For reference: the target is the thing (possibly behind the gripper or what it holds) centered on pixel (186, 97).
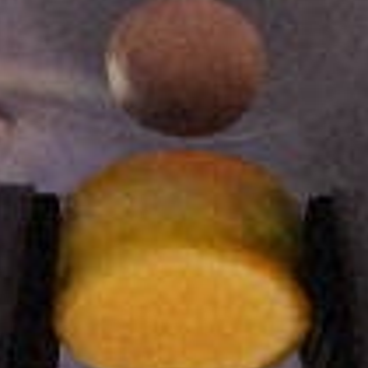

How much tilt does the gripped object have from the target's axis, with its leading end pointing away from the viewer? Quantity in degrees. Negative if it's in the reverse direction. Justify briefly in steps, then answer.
If it were straight, the gripped object would be seen about 51° from end-on
It's seen about 54° from end-on
Its rear end leans 54 - 51 = 3° away from the viewer, so its leading end points toward the viewer
=> -3
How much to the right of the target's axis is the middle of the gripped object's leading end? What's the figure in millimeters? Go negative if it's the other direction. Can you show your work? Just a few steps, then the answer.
Leading end at (182, 224), target at (186, 97)
Gap along the axis ≈ 17.0 mm
Pushed straight on, it lands at (185, 131)
Its miss has a component of 0.5 px to the left
Scale that way ≈ 6.75 px/mm
Offset = 0.5 / 6.75 = 0.1 mm
=> -0.1
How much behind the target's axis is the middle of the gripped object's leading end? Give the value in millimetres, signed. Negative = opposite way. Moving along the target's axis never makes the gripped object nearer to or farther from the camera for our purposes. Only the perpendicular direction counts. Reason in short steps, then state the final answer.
Leading end at (182, 224), target at (186, 97)
Gap along the axis ≈ 17.0 mm
Pushed straight on, it lands at (185, 131)
Its miss has a component of 33.8 px away from the viewer
Scale that way ≈ 4.92 px/mm
Offset = 33.8 / 4.92 = 6.9 mm
=> 6.9
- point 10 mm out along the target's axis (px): (185, 148)
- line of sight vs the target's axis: 43 deg
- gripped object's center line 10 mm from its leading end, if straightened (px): (180, 291)
